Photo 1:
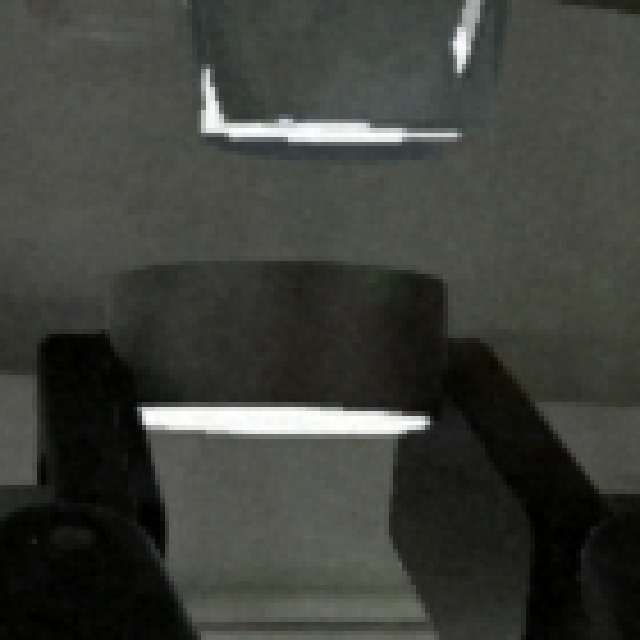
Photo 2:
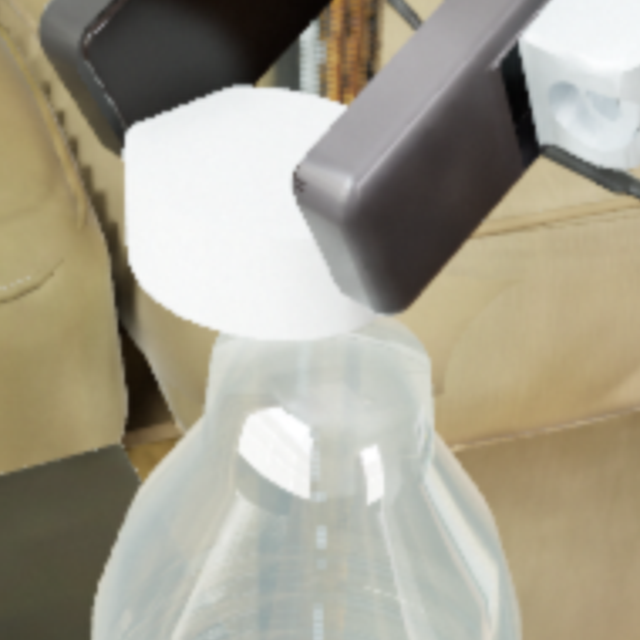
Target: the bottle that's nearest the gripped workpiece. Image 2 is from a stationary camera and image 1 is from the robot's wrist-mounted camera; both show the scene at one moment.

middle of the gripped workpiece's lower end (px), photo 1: (274, 286)
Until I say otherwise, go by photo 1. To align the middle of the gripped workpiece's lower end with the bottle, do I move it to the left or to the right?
right
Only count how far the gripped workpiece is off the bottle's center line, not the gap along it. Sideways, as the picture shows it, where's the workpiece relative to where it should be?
Too far left
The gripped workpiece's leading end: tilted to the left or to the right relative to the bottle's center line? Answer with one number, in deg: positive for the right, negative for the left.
0
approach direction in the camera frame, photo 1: [0.04, -0.99, 0.13]
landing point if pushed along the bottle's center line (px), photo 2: (270, 350)
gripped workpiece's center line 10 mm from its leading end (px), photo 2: (274, 175)
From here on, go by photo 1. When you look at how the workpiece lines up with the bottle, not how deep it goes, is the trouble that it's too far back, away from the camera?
Yes
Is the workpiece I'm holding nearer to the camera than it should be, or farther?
It's farther than it should be.
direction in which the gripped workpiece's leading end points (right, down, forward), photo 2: [-0.20, 0.69, 0.69]
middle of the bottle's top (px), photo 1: (345, 139)
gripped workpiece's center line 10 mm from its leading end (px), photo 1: (273, 398)
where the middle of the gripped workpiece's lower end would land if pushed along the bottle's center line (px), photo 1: (276, 142)
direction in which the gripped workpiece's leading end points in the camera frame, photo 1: [0.04, -0.98, 0.18]
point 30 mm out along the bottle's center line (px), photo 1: (342, 482)
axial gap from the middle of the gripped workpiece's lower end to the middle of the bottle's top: 13.0 mm
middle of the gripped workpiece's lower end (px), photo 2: (270, 257)
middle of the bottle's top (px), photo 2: (323, 362)
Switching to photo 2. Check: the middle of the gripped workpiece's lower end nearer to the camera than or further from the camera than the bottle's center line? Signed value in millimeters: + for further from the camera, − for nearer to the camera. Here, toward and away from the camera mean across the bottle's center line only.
1.6
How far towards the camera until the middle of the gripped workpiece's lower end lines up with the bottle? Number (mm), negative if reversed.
1.6
